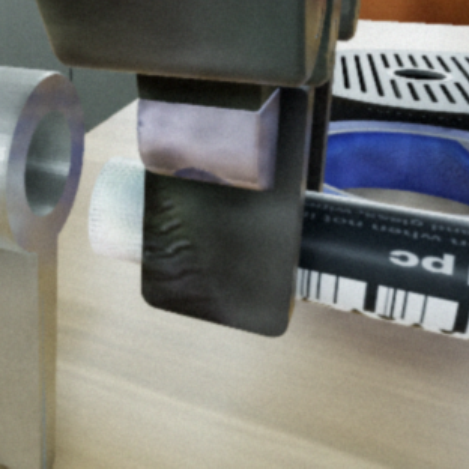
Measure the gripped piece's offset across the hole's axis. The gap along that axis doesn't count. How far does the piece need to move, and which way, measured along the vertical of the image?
6 mm toward the top

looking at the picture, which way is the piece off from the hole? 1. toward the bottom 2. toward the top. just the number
1

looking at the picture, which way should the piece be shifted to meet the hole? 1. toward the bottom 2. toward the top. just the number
2

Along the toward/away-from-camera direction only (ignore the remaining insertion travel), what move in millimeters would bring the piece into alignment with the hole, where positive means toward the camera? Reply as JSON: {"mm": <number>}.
{"mm": 3}

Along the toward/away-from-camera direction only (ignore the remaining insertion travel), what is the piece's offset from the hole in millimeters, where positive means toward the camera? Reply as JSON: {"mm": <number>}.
{"mm": -3}
